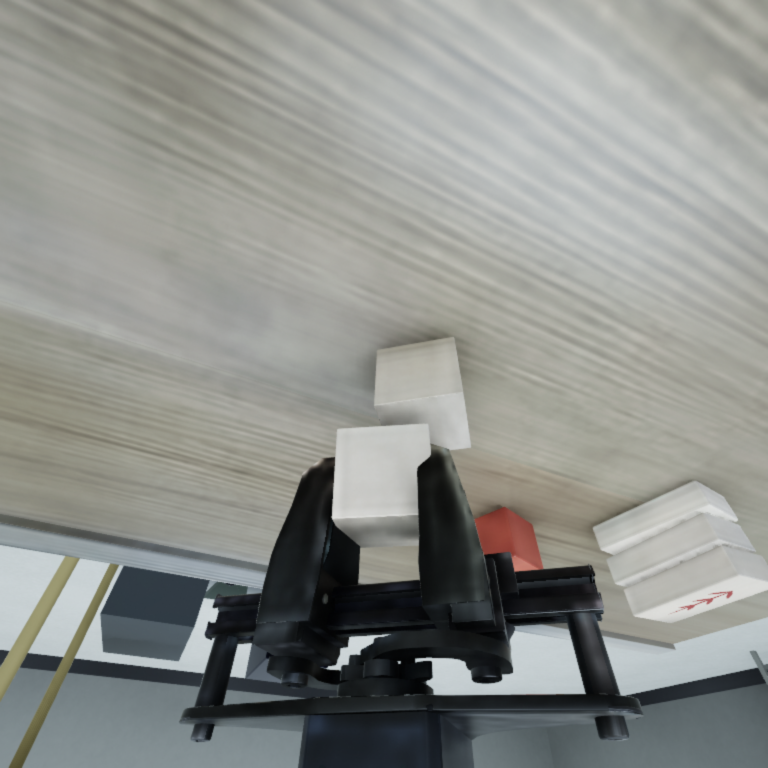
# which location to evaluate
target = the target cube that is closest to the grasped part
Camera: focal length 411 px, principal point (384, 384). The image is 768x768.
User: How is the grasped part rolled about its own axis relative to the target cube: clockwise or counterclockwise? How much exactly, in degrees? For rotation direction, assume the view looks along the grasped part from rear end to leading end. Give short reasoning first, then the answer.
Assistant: Across its leading end, its midline runs from (344, 449) to (428, 445)
Matched to the target cube, that would run from (345, 452) to (427, 442)
So it's rolled about 8° clockwise
=> Clockwise, 8°

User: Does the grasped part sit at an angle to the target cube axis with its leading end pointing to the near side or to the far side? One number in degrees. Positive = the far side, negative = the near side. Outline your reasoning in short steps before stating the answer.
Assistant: If it were straight, the grasped part would be seen about 53° from end-on
It's seen about 62° from end-on
Its rear end leans 62 - 53 = 9° to the far side, so its leading end points to the near side
=> -9

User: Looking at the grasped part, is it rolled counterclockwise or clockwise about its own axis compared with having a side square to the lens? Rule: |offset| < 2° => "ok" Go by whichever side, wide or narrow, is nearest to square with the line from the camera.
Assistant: Counterclockwise

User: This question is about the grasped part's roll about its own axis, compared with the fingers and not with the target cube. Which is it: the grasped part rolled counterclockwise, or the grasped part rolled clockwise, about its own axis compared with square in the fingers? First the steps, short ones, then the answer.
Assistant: Across its leading end, its midline runs from (344, 449) to (428, 445)
Square in the fingers, that would run from (346, 453) to (427, 440)
So it's rolled about 12° clockwise
=> Clockwise

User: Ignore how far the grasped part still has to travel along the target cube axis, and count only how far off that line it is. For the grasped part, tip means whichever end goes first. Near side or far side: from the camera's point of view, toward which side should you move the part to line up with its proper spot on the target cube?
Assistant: Near side

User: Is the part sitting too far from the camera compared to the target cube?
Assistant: Yes

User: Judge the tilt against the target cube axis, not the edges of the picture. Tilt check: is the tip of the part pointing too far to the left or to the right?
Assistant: left

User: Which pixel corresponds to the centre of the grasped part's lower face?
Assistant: (386, 447)

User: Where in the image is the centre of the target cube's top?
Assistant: (425, 428)

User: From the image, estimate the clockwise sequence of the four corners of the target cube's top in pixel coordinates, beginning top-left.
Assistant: (373, 405), (463, 392), (471, 448), (392, 458)

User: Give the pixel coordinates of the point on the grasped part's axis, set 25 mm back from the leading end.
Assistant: (387, 521)

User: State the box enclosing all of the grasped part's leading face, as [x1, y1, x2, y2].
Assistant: [336, 422, 428, 468]

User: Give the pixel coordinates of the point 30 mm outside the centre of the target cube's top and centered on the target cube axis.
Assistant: (430, 509)

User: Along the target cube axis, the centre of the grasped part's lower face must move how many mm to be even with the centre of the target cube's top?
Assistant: 4.5 mm

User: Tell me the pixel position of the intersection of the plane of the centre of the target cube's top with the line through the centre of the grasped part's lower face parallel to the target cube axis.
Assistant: (386, 436)

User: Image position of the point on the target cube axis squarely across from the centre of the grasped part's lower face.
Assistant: (425, 438)

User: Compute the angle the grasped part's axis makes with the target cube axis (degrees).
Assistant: 9°
